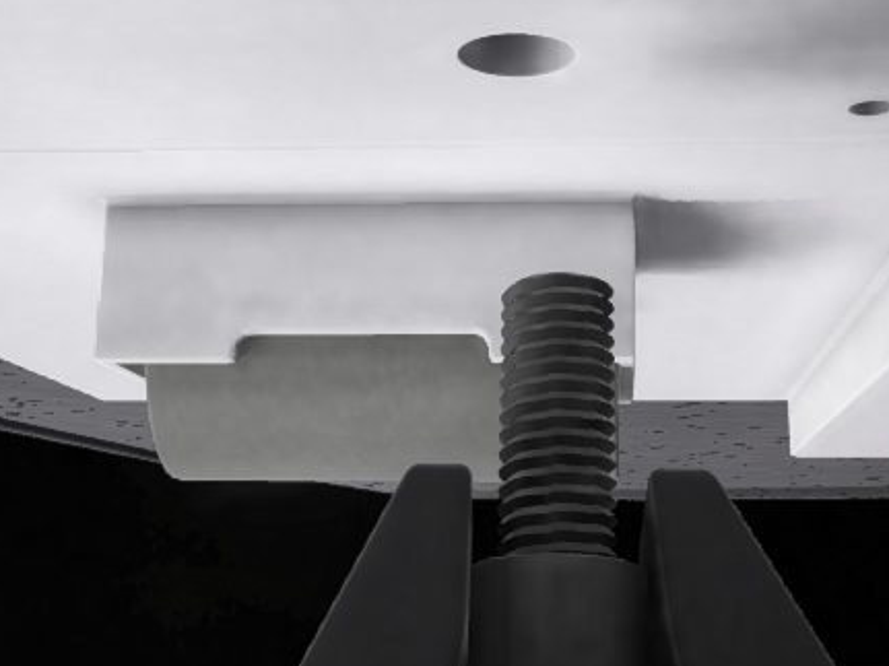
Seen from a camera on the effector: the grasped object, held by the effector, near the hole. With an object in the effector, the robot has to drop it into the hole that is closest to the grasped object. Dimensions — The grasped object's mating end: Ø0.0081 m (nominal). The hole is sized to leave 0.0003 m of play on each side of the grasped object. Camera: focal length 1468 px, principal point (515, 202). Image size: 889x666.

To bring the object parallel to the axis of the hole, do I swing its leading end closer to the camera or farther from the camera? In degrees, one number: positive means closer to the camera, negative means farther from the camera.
10
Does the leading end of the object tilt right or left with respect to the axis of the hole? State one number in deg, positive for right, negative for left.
0
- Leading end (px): (557, 292)
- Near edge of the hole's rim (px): (516, 35)
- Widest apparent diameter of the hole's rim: 115 px
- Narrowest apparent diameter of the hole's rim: 42 px
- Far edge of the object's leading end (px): (556, 312)
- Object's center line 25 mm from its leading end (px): (557, 645)
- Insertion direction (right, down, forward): [0.01, -0.96, 0.27]
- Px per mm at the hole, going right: 13.0
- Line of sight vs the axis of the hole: 69°
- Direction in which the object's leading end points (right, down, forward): [0.01, -0.91, 0.42]
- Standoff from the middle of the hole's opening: 18.4 mm
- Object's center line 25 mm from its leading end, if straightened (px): (557, 649)
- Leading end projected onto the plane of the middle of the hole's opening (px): (557, 56)
